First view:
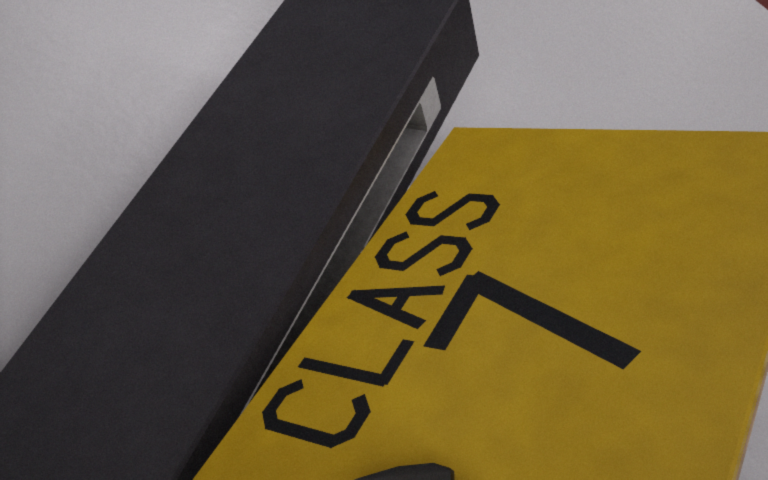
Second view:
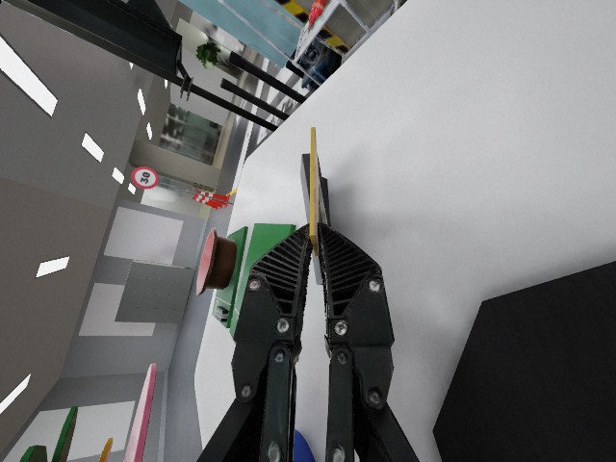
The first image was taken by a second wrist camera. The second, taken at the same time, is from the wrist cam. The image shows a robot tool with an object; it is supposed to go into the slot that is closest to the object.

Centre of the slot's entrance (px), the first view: (315, 310)
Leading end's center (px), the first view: (334, 299)
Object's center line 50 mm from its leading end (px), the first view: (765, 369)
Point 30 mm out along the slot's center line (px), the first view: (535, 367)
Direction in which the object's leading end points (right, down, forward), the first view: [-0.82, -0.09, 0.56]
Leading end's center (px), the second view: (316, 211)
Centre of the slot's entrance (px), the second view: (321, 213)
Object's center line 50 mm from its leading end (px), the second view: (312, 176)
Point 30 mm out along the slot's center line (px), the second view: (327, 193)
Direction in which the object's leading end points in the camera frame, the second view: [0.08, 0.33, 0.94]
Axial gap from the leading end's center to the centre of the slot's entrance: 4.3 mm
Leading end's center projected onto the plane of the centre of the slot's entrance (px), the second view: (316, 213)
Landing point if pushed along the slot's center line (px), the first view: (305, 292)
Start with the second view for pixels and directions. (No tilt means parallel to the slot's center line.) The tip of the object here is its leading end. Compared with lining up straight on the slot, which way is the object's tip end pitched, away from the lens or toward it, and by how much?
Away from the lens, 5.2°
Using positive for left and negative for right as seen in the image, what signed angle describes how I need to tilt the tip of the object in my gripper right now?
8.8°
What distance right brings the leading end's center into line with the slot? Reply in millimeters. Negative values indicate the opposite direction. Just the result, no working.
+3.9
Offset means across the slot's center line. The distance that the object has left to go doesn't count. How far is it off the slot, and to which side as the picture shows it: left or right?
3.9 mm to the left
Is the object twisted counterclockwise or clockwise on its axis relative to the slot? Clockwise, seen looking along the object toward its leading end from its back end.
Clockwise
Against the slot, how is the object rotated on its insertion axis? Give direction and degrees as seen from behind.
Clockwise 8.6°
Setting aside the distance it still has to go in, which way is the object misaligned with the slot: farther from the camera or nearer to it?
Nearer
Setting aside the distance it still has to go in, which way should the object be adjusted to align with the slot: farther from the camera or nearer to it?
Farther
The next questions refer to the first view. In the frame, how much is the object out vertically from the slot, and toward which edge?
1.9 mm, toward the top edge
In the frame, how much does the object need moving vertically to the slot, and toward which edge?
1.9 mm, toward the bottom edge
